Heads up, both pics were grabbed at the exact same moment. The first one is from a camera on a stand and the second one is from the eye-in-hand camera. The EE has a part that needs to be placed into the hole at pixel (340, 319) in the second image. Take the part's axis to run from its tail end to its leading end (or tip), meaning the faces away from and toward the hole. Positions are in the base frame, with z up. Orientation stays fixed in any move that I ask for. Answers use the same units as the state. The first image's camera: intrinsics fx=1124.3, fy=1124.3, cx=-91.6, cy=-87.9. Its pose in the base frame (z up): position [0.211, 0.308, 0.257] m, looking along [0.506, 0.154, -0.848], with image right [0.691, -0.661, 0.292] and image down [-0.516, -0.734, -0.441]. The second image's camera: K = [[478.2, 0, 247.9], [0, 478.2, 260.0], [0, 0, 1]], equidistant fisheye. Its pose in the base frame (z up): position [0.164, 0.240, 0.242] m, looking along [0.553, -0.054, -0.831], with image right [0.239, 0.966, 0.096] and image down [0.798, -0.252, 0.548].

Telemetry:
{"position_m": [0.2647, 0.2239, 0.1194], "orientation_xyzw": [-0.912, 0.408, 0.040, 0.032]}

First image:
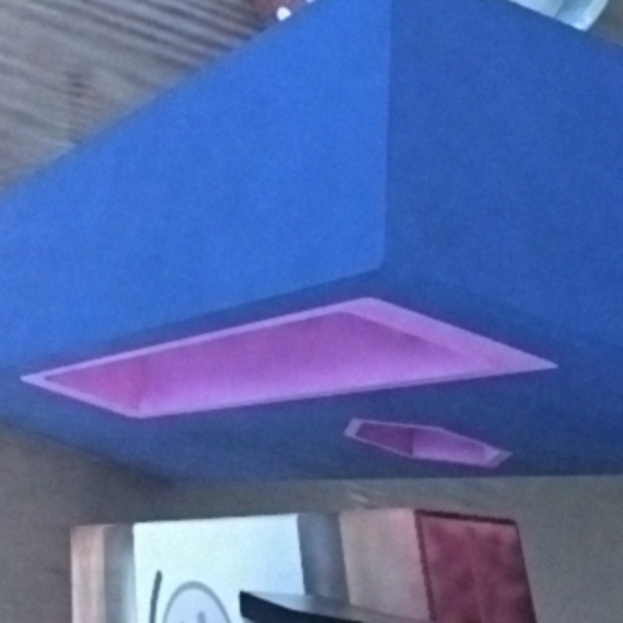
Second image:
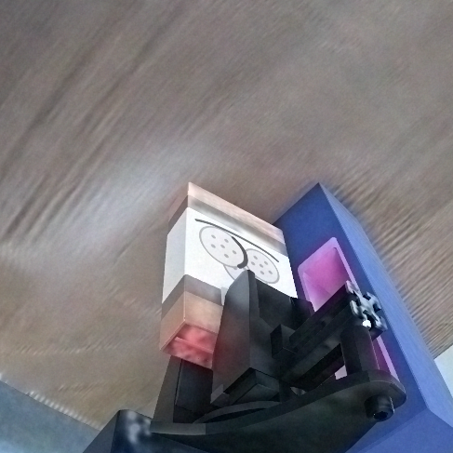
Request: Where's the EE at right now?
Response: [0.2647, 0.2239, 0.1194]

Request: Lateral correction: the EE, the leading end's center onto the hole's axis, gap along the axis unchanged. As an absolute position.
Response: [0.2580, 0.2349, 0.1302]
